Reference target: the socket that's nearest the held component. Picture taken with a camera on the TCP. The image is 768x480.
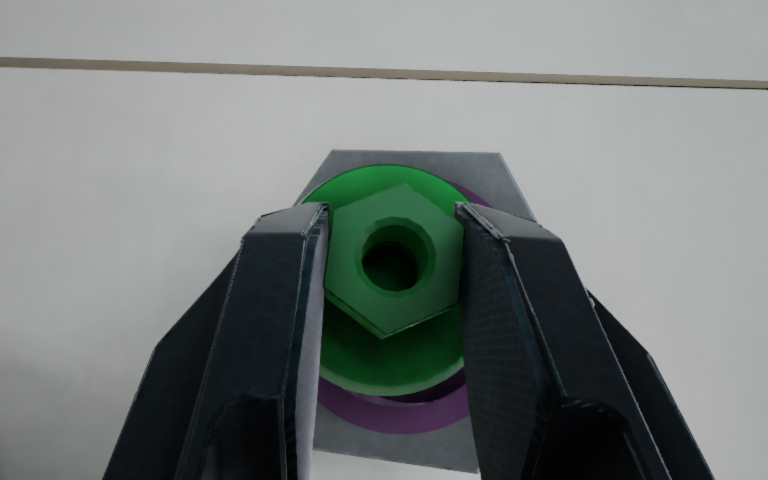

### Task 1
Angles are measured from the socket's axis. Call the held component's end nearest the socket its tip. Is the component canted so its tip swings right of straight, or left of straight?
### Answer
Left
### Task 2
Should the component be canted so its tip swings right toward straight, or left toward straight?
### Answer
Right
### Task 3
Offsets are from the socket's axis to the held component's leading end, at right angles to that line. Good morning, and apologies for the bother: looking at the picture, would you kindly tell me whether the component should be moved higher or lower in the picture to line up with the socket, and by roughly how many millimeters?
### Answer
Lower, by 2.1 mm
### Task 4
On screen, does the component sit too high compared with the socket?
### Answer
Yes
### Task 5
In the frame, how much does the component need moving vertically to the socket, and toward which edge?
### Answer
2.1 mm, toward the bottom edge
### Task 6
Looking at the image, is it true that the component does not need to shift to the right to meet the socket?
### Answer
Yes
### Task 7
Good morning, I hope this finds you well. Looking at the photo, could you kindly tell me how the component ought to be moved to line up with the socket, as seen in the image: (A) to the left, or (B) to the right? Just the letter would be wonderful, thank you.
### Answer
A
